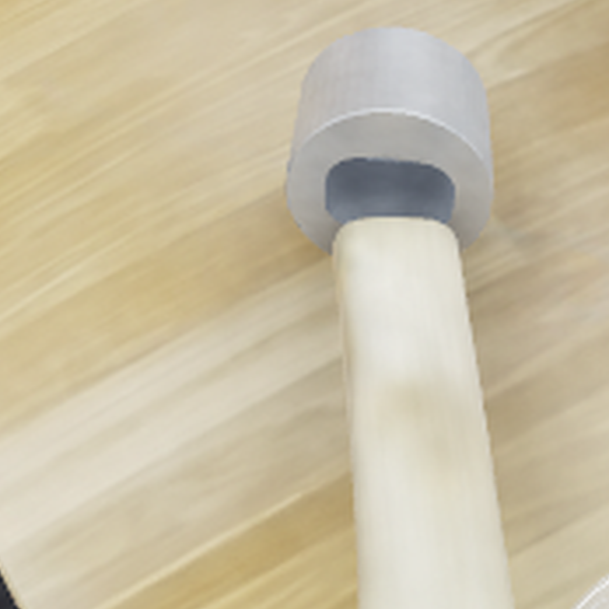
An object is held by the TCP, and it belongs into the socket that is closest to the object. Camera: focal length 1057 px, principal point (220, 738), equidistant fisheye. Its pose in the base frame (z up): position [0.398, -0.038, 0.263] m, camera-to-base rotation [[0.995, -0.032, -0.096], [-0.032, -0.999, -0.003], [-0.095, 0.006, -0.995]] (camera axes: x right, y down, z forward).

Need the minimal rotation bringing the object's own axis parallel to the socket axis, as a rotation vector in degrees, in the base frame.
[-5, -2, -7]
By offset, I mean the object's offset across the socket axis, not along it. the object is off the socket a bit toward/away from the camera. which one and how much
away, 11.9 mm
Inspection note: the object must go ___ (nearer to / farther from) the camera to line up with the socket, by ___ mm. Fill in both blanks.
Nearer to, 11.9 mm
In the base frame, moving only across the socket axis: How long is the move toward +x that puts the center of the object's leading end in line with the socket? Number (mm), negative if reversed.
-1.2
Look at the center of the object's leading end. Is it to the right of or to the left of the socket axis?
Right
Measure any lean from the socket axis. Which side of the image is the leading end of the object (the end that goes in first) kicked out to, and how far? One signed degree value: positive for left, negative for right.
7°
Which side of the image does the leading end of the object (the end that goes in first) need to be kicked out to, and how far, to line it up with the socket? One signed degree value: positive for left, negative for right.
-7°
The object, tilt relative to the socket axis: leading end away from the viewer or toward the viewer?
Toward
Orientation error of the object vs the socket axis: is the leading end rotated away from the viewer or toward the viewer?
Toward
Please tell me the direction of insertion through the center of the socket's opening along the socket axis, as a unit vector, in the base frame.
[0.13, 0.90, -0.42]
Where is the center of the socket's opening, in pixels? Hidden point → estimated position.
(389, 196)
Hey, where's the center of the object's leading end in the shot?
(393, 245)
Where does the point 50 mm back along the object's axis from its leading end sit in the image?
(416, 421)
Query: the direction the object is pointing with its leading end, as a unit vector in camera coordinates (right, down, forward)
[0.00, -0.94, 0.33]
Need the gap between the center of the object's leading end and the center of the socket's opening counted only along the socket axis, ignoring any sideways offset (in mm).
2.4 mm
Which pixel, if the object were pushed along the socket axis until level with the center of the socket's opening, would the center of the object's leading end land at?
(394, 238)
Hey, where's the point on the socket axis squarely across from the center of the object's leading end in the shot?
(389, 202)
